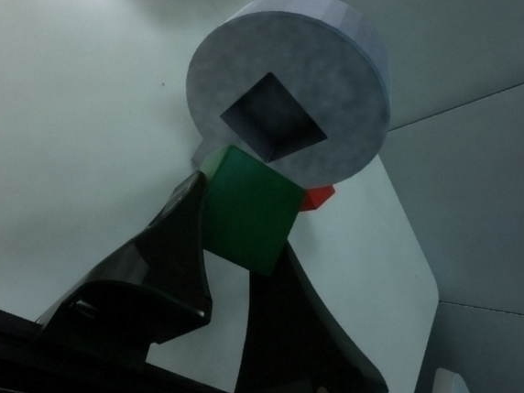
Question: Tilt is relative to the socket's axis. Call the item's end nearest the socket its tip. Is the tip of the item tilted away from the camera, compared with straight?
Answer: No
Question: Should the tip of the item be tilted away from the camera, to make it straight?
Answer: Yes
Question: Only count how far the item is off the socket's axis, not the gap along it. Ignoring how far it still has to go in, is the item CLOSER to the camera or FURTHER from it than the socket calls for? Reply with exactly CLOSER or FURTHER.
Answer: FURTHER
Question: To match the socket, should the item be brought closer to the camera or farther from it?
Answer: Closer
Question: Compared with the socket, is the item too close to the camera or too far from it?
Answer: Too far
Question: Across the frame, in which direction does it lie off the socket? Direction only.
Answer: right
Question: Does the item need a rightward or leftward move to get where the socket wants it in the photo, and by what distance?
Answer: Leftward, 4 mm
